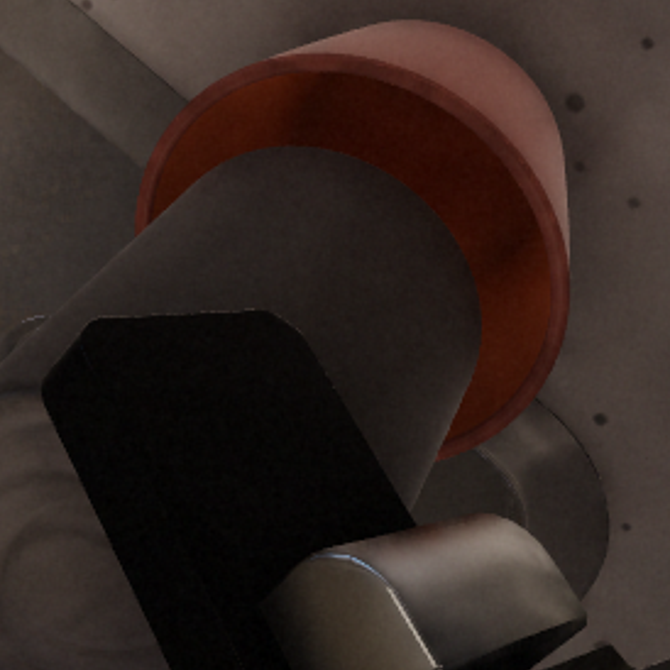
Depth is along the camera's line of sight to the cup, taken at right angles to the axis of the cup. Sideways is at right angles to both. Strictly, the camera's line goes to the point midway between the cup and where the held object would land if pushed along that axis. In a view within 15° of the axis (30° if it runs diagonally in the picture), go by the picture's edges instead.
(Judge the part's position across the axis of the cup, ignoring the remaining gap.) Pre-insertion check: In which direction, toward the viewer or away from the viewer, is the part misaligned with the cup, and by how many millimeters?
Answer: Away from the viewer, 3.2 mm
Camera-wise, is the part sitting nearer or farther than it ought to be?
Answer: farther
